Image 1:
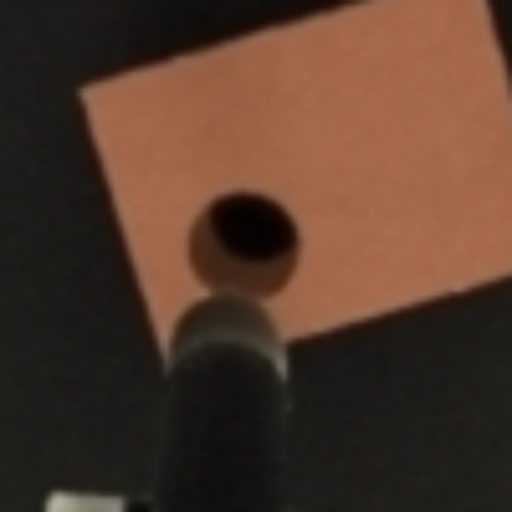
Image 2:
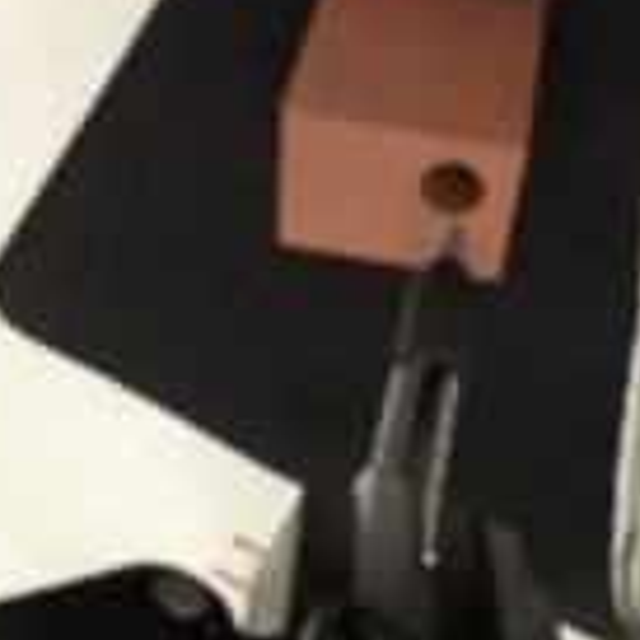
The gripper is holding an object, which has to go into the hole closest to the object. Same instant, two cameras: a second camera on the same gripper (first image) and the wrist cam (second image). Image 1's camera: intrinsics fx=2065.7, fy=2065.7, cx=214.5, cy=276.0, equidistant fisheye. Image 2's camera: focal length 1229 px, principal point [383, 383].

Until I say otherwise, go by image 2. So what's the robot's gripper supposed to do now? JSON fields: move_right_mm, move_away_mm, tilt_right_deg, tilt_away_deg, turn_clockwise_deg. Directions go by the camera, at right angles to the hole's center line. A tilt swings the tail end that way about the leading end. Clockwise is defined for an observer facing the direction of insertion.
{"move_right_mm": -2.0, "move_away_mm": 3.7, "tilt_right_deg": 1, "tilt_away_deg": 5, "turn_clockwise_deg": 0}
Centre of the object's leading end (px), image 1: [228, 304]
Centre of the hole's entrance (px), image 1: [243, 248]
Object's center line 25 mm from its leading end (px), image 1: [225, 366]
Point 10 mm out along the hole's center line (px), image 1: [239, 258]
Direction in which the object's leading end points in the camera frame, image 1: [0.02, -0.21, 0.98]
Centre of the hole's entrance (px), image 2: [452, 188]
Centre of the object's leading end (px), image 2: [456, 227]
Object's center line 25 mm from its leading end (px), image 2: [437, 319]
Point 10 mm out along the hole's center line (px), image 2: [445, 224]
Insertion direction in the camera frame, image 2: [0.16, -0.74, 0.65]
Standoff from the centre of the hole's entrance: 1.42 cm
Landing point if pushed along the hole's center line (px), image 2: [465, 175]
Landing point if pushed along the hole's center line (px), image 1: [235, 285]
